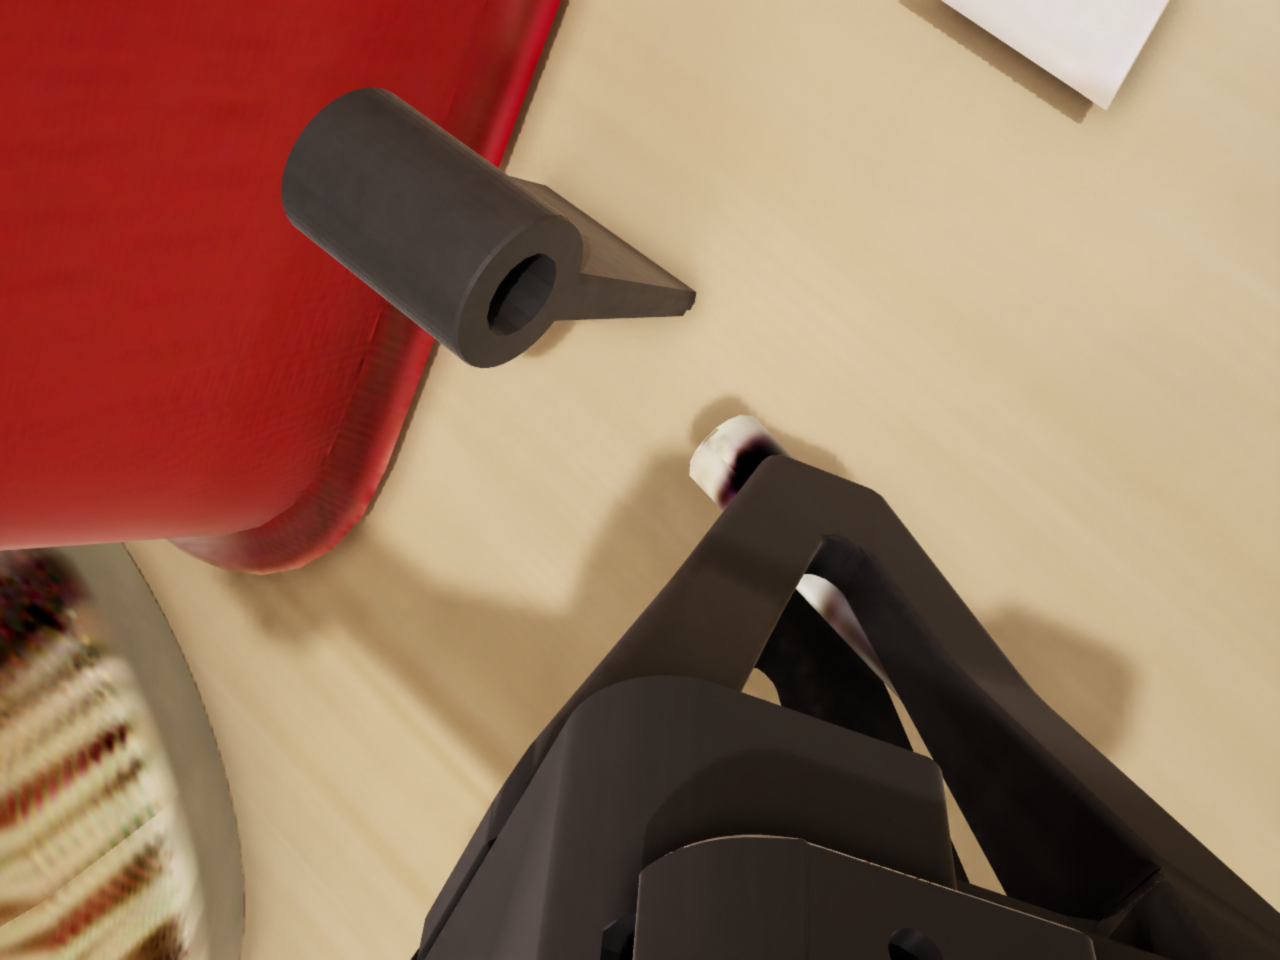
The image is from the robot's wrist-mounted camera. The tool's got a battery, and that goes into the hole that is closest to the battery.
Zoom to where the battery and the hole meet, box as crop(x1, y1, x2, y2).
crop(350, 80, 820, 550)
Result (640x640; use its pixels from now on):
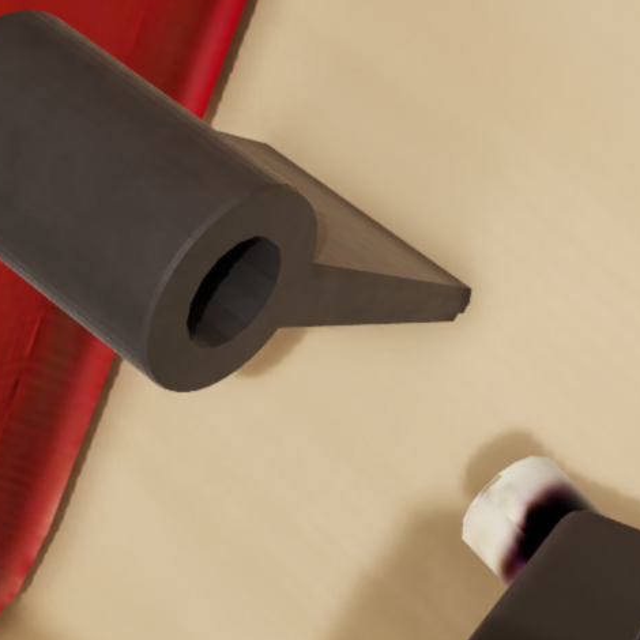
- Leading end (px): (496, 489)
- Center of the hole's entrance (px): (234, 293)
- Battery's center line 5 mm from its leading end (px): (534, 528)
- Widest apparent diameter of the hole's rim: 131 px
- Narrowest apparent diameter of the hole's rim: 65 px
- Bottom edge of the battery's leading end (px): (455, 531)
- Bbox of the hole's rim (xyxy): [186, 236, 281, 347]
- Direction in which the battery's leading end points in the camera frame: [-0.62, -0.68, 0.39]
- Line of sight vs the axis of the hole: 60 degrees
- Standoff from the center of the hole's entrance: 31 mm
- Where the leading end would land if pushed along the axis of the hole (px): (244, 298)
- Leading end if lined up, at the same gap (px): (489, 485)
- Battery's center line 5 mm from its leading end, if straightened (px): (540, 522)

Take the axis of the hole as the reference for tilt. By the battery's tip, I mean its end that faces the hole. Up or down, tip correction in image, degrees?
Down 8°

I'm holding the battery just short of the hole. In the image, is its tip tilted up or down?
Up

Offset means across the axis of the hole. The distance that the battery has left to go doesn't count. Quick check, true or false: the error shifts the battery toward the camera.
False

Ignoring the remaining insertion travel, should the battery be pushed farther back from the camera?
No.

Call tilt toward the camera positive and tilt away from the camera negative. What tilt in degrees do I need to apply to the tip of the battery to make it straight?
+2°

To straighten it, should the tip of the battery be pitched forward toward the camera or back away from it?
The tip should be pitched forward toward the camera.
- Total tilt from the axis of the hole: 9 degrees
